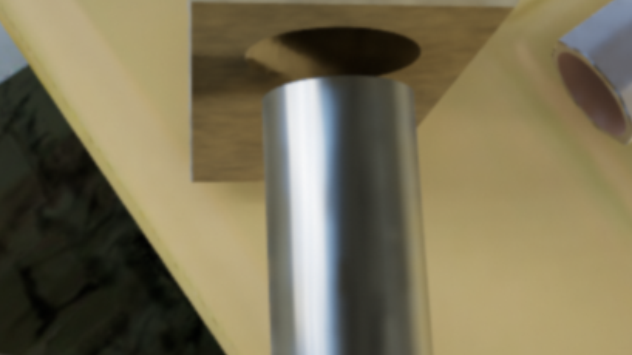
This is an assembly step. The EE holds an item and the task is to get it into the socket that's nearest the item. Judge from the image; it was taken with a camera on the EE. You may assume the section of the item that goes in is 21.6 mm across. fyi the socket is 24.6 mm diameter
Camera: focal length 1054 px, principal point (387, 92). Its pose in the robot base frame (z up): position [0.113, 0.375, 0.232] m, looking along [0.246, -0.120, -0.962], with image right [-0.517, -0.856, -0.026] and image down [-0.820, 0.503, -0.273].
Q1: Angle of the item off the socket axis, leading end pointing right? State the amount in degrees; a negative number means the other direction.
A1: -1
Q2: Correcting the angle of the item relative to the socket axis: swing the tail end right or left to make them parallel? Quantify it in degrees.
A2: left, 1°
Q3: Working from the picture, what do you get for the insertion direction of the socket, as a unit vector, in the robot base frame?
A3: [0.88, -0.47, 0.00]
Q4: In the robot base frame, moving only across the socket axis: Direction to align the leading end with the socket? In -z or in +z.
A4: +z
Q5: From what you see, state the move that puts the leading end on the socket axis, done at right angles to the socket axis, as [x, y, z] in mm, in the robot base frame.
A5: [0.1, 0.2, 3.7]
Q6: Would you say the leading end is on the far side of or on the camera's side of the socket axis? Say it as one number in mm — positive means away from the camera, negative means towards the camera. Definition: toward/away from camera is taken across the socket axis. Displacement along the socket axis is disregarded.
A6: 3.7
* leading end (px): (338, 96)
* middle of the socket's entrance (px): (333, 56)
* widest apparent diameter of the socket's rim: 176 px
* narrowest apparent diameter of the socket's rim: 54 px
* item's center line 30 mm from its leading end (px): (350, 309)
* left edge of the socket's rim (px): (245, 59)
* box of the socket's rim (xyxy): [244, 26, 420, 81]
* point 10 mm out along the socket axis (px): (335, 125)
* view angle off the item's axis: 74°
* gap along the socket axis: 4.8 mm
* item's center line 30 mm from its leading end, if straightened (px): (346, 309)
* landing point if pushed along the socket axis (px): (336, 64)
